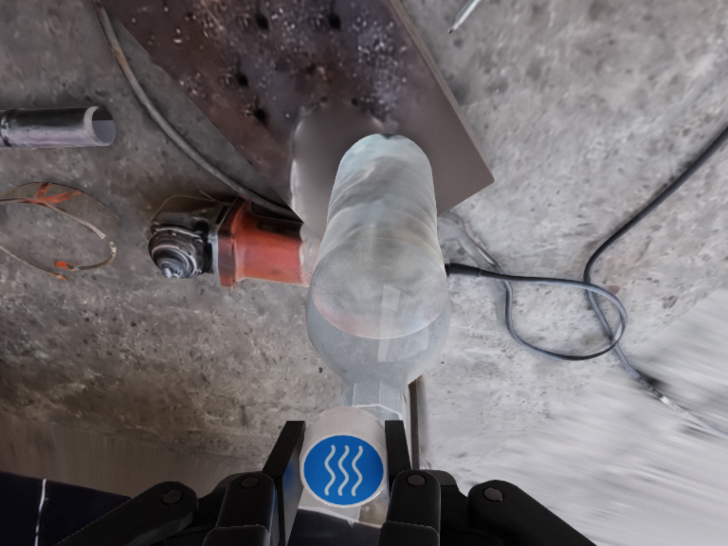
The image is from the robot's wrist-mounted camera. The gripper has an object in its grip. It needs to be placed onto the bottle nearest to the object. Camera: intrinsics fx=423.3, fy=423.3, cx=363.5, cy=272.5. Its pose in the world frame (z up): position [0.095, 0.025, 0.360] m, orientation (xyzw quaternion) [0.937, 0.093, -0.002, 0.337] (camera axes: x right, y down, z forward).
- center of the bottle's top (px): (372, 423)
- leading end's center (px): (345, 445)
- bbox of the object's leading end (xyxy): [302, 406, 389, 483]
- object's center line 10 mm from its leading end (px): (344, 463)
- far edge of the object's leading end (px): (343, 483)
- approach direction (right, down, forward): [0.07, -0.63, 0.77]
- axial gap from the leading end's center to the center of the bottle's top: 10.1 mm
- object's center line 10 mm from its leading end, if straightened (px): (342, 472)
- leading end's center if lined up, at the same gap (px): (371, 448)
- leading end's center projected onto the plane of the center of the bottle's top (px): (348, 420)
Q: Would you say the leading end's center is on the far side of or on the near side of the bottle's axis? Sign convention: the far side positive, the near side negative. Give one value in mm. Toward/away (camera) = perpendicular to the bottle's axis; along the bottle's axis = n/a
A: -0.3
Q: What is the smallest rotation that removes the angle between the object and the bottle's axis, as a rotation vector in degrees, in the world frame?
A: [27, 2, 0]
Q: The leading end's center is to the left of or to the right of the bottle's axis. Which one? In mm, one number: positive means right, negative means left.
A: -9.3
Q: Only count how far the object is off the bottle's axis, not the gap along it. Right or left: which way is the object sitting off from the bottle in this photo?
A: left
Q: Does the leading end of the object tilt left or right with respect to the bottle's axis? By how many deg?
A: 1° left
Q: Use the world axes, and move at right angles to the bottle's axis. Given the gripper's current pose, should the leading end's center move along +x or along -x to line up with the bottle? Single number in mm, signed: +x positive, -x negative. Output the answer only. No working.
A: 9.3
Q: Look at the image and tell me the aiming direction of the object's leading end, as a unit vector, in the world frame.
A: [0.04, -0.46, -0.89]
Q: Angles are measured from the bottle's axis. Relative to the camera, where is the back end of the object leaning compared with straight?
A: Toward the camera
